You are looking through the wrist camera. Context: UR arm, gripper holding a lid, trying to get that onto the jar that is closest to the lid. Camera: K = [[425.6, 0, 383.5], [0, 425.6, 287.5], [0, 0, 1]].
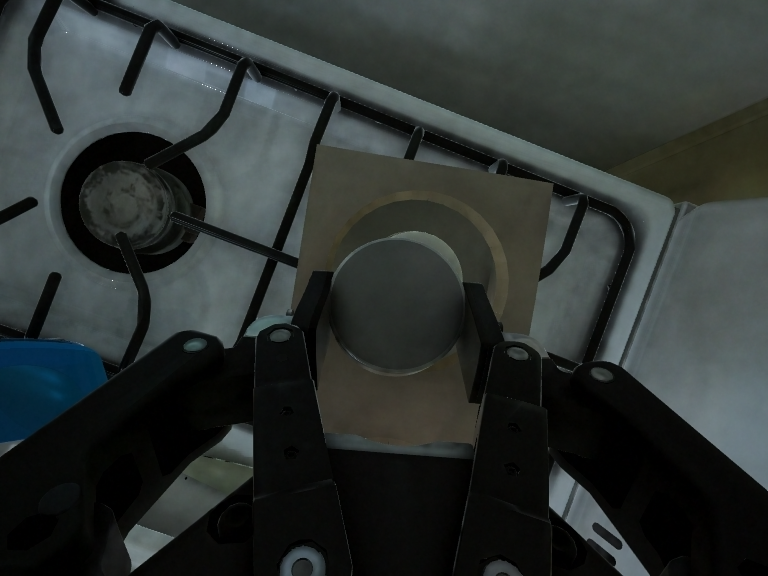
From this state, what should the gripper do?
Swing the lid's tail end 17° down in the image, pivoting on its leading end. Move the lid 9.8 mm right and 10.5 mm up in the image. Then push it straight on.

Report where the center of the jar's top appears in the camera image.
(414, 280)

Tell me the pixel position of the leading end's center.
(394, 310)

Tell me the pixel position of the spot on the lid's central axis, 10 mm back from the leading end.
(396, 304)

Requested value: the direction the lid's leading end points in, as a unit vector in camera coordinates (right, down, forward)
[-0.05, 0.27, 0.96]

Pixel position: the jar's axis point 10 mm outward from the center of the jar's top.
(417, 280)

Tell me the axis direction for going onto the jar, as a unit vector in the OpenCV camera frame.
[-0.05, -0.02, 1.00]

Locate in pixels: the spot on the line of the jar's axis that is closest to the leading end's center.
(422, 280)

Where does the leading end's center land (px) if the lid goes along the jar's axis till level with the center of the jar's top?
(390, 306)

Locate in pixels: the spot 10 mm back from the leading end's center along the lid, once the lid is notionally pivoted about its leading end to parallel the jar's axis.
(396, 313)
